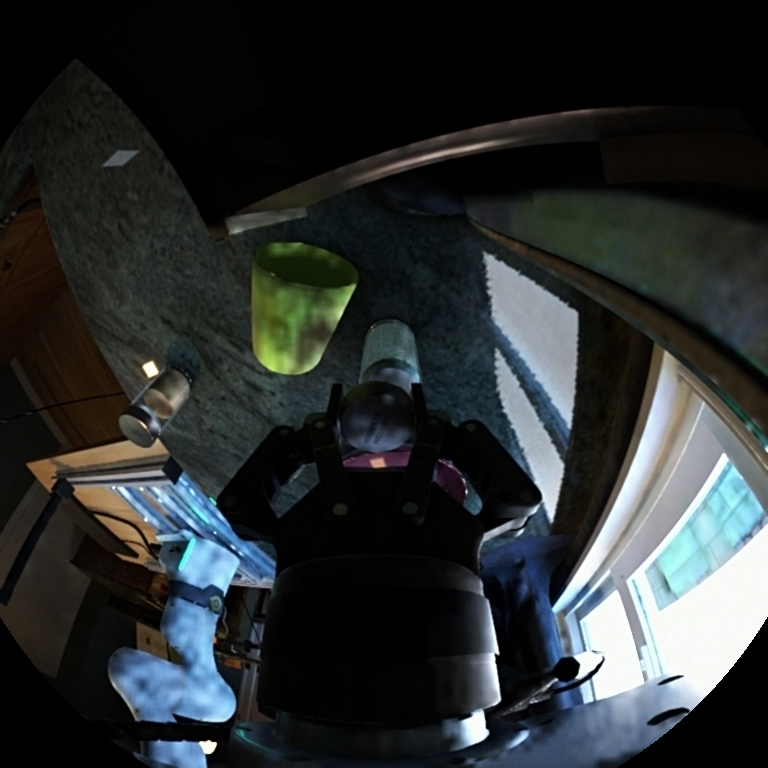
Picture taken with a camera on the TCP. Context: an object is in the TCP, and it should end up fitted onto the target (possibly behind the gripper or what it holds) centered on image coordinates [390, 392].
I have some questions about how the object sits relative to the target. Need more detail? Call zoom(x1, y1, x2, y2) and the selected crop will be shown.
zoom(280, 310, 430, 460)
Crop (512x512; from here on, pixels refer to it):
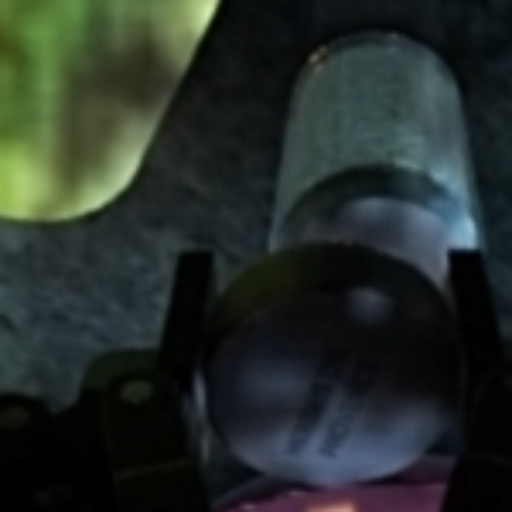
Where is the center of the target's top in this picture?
(377, 281)
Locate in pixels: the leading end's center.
(330, 344)
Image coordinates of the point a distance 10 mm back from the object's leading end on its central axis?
(331, 380)
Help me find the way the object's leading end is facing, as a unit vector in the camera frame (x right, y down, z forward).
[-0.04, -0.55, 0.83]
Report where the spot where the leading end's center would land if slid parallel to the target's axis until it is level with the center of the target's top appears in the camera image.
(334, 273)
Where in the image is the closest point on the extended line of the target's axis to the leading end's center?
(377, 352)
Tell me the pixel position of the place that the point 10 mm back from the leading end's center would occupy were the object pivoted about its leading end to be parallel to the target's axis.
(328, 380)
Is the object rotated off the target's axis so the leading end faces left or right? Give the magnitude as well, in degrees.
3 degrees left
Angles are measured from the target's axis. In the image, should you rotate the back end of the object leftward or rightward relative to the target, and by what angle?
Leftward, 3°
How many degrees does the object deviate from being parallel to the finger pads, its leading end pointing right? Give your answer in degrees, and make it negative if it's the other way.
-1
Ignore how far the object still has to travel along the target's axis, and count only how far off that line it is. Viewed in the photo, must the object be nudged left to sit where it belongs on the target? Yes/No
No
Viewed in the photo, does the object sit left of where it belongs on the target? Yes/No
Yes
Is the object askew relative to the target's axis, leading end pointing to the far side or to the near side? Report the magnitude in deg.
0 degrees
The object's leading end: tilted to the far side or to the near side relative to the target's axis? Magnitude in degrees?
0 degrees
